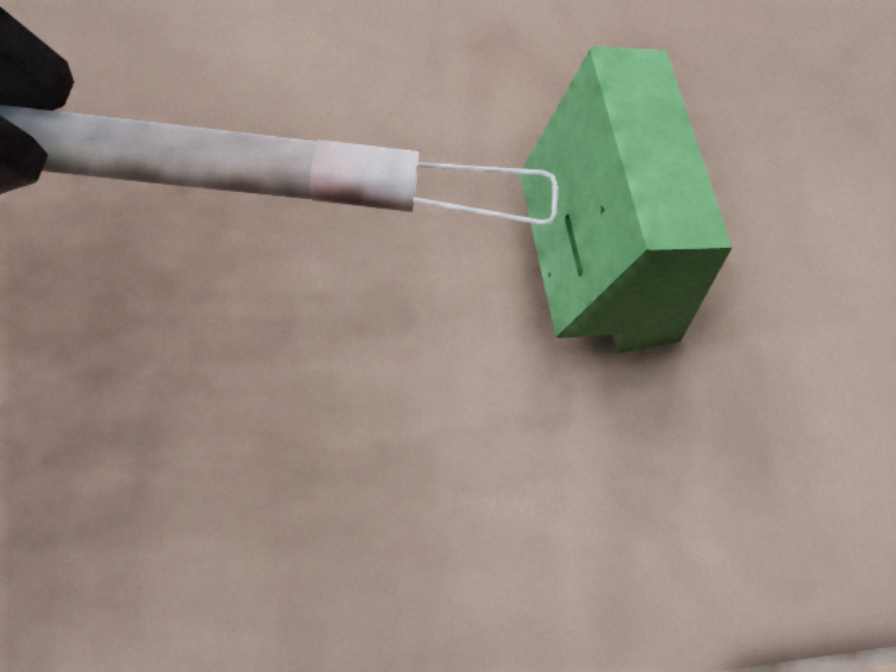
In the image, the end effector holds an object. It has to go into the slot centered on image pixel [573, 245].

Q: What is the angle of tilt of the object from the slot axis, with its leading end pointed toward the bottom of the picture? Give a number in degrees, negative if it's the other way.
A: 7
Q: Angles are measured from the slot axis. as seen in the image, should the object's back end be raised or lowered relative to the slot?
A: it should be lowered.
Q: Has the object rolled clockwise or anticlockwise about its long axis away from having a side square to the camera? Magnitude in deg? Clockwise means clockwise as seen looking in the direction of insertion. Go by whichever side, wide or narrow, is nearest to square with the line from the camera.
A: Anticlockwise, 34°
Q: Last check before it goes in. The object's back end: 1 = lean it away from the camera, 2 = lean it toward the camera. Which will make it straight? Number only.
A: 2
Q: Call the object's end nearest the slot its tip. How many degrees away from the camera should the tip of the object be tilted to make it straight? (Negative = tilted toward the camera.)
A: 15°
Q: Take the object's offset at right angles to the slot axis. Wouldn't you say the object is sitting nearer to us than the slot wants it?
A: No
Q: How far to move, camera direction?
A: 3 mm toward the camera.
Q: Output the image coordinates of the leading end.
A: [557, 198]
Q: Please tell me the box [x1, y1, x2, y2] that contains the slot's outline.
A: [564, 212, 583, 278]
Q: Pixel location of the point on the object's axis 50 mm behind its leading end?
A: [308, 171]
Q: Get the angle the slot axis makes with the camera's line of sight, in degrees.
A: 63°
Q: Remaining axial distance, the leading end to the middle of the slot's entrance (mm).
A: 2 mm
